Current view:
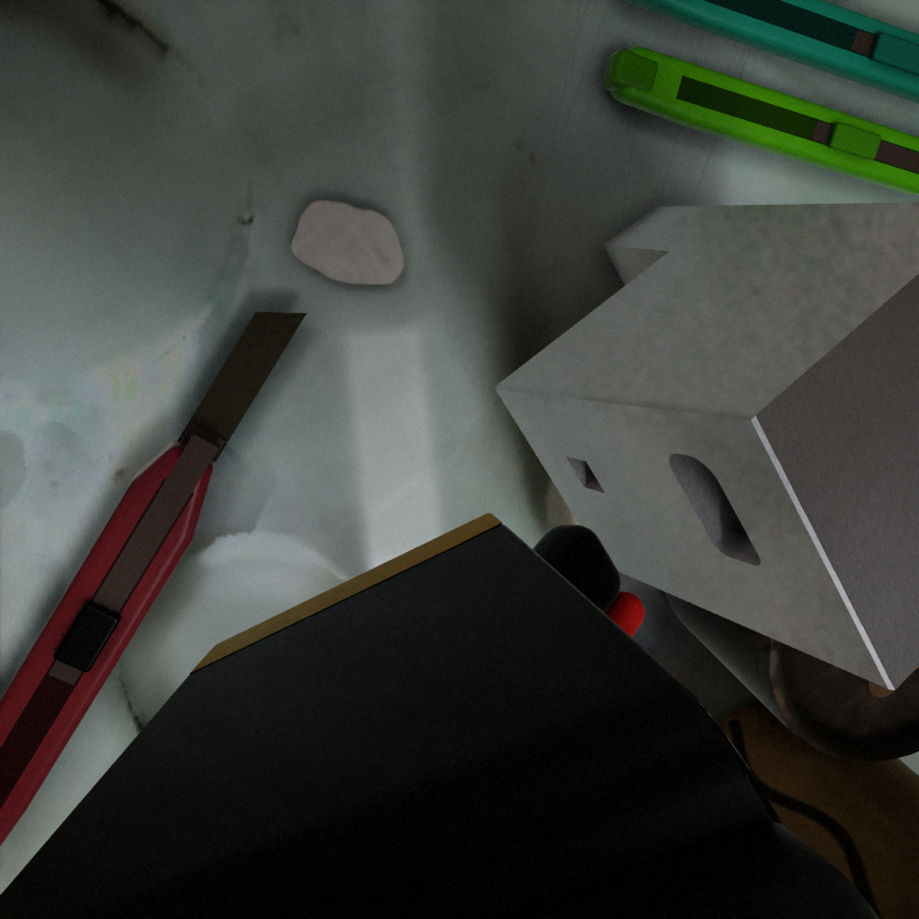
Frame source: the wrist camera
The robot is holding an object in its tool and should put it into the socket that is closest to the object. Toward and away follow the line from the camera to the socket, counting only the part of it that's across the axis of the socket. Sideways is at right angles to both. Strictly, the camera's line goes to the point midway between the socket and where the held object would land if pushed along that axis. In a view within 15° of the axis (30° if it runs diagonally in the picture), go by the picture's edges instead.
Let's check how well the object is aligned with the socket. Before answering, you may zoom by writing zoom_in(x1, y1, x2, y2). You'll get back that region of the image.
zoom_in(530, 380, 880, 730)
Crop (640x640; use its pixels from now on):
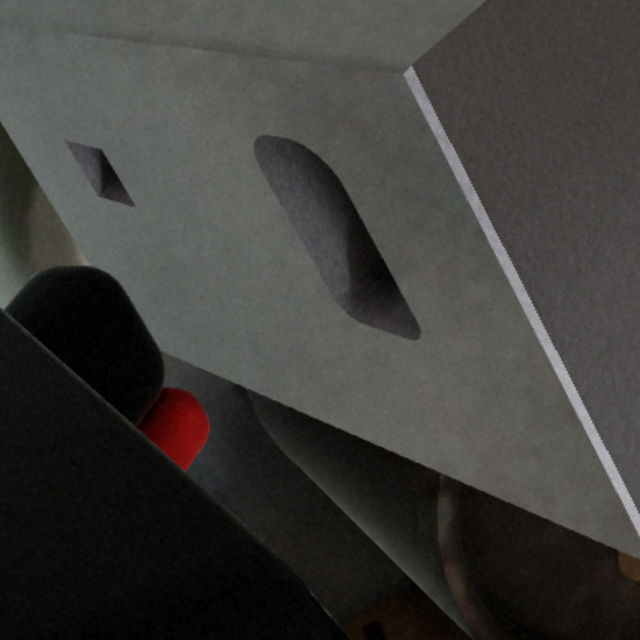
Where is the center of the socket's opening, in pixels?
x=333, y=236
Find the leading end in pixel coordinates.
x=133, y=339
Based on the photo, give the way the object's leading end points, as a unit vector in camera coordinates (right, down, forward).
[0.60, -0.61, 0.52]
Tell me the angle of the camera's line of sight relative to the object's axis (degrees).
57.9°
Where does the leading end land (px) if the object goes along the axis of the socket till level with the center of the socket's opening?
x=272, y=218
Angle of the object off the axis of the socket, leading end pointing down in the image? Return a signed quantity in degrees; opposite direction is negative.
-10.0
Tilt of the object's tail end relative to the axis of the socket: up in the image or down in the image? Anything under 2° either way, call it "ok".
Down
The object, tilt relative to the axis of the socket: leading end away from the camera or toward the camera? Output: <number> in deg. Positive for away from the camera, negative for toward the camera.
15.8
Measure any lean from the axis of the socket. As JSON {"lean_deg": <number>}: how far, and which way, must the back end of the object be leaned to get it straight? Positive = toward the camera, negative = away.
{"lean_deg": -15.8}
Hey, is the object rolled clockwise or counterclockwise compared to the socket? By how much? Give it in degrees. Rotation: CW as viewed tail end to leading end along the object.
Clockwise, 1.5°
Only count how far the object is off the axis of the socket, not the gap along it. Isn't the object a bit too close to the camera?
No
